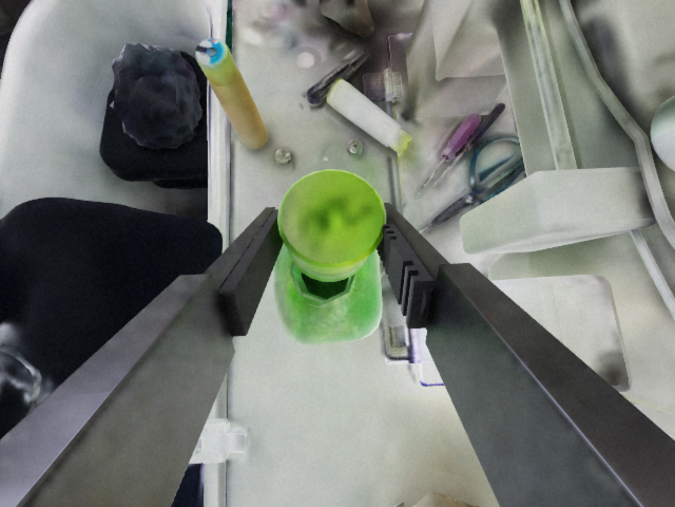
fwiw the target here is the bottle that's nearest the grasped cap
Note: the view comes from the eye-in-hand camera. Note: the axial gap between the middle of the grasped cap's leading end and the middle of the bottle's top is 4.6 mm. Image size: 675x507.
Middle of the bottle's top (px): (323, 268)
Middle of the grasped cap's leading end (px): (329, 239)
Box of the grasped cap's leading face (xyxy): [287, 201, 371, 282]
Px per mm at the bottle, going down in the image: 2.2
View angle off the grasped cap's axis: 16 deg
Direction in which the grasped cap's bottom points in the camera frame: [0.00, 0.23, 0.97]
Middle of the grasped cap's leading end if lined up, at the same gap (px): (322, 267)
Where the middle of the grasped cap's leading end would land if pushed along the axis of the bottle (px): (329, 242)
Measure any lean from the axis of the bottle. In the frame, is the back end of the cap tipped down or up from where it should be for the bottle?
up
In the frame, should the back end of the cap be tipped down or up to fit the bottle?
down
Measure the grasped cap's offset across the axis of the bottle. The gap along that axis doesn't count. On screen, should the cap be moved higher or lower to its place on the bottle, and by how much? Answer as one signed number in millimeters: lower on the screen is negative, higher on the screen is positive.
-12.3 mm
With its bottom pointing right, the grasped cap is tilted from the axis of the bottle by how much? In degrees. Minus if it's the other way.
+1
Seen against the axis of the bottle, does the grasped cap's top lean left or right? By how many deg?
Left, 1 deg
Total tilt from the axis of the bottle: 4 deg
